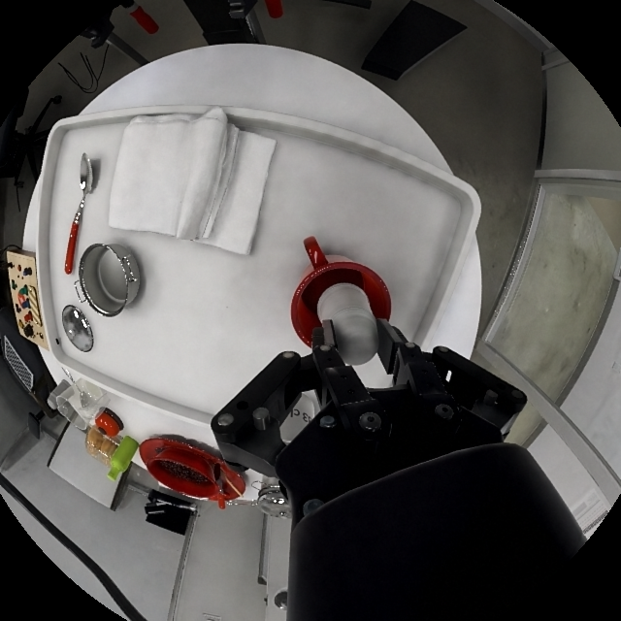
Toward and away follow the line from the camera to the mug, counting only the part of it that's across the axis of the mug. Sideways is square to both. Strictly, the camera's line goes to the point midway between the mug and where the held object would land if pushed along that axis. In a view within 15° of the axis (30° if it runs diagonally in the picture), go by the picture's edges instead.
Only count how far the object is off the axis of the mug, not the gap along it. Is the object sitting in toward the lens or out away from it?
in
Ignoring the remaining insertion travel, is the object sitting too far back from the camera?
No.
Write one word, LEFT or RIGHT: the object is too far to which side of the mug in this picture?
RIGHT
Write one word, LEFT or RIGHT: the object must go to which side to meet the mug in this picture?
LEFT
